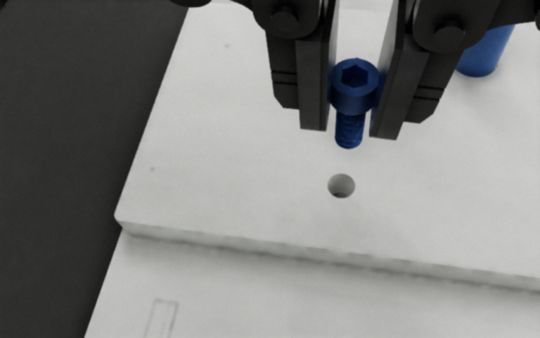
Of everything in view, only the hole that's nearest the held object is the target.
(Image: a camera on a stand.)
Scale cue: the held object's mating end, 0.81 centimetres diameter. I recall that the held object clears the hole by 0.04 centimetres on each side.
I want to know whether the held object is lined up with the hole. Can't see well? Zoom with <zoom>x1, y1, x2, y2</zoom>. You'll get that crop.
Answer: <zoom>220, 50, 410, 240</zoom>
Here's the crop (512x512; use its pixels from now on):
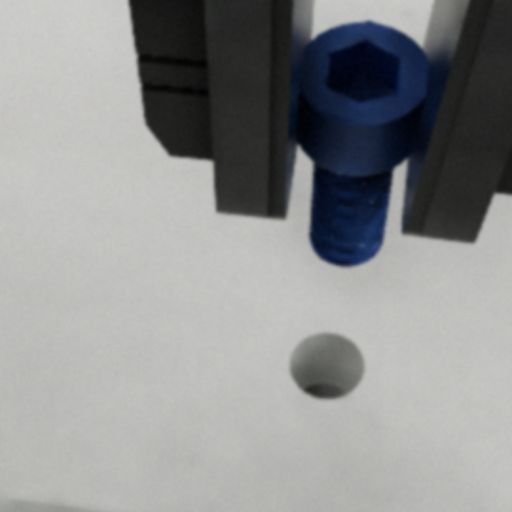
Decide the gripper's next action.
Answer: Shift the held object 0.0012 m to the left and 0.0056 m nearer to the camera. Then slide it straight in.
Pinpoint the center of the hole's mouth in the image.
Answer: [326, 365]
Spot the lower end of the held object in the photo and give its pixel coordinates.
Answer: [346, 239]
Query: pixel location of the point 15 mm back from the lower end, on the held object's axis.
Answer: [354, 157]
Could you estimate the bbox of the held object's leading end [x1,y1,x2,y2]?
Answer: [309, 208, 383, 270]
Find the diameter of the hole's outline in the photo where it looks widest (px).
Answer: 73
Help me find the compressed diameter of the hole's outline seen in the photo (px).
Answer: 64
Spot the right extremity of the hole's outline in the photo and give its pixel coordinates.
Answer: [363, 367]
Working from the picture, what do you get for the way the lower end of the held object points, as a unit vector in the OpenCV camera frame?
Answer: [0.09, 0.50, 0.86]
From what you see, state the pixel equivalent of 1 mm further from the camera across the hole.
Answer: 7.2
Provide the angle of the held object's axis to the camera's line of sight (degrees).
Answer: 34
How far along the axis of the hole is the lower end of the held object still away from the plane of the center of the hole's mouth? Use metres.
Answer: 0.0202 m
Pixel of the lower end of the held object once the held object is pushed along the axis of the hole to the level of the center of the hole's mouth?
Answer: [339, 326]
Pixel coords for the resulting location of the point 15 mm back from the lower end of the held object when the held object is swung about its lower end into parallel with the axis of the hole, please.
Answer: [352, 158]
